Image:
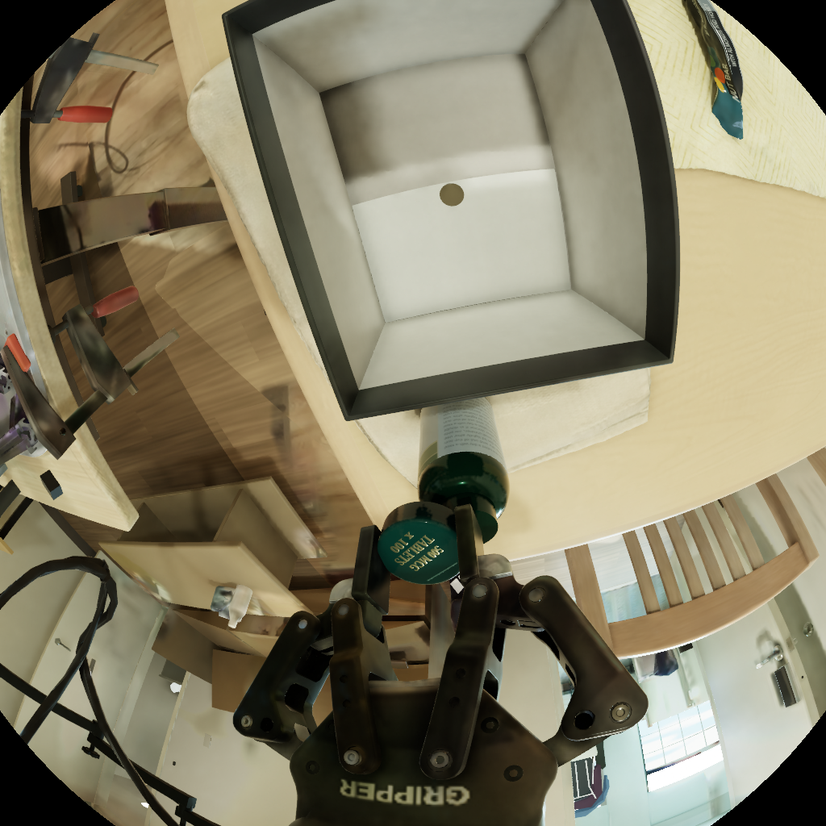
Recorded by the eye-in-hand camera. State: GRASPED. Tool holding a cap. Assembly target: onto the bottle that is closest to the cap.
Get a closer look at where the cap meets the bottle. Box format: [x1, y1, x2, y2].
[270, 410, 500, 640]
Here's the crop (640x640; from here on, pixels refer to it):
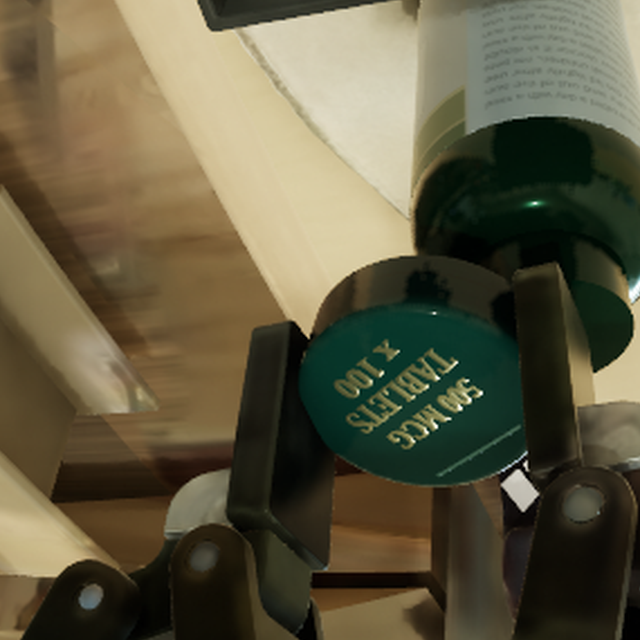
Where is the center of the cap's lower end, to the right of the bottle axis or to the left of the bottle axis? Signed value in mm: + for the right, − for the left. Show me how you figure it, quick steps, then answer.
Leading end at (431,350), bottle at (548,335)
Gap along the axis ≈ 6.6 mm
Pushed straight on, it lands at (431,320)
Its miss has a component of 116.0 px to the left
Scale that way ≈ 5.81 px/mm
Offset = 116.0 / 5.81 = 20.0 mm
=> -20.0
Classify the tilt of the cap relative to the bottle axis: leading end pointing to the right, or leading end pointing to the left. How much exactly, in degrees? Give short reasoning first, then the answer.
Leading end at (431,350)
10 mm back along its center line: (423,389)
If it were straight, that would be at (429,399)
The difference has a component of 5.0 px to the left
At about 6.31 px/mm, that's 5.0 / 6.31 = 0.8 mm
Its tail end leans asin(0.8 / 10) = 5° that way, so its leading end points to the right
=> right, 5 degrees
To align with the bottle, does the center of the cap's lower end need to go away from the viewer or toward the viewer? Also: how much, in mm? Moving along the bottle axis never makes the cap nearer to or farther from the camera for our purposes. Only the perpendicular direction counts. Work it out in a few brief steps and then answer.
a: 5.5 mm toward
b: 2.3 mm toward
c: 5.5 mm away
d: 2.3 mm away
Leading end at (431,350), bottle at (548,335)
Gap along the axis ≈ 6.6 mm
Pushed straight on, it lands at (431,320)
Its miss has a component of 19.7 px toward the viewer
Scale that way ≈ 3.55 px/mm
Offset = 19.7 / 3.55 = 5.5 mm
=> c
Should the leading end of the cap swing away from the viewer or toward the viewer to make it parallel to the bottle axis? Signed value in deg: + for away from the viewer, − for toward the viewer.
-13
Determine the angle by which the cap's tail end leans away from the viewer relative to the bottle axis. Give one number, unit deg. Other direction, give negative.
-13
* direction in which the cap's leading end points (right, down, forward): [0.14, -0.34, 0.93]
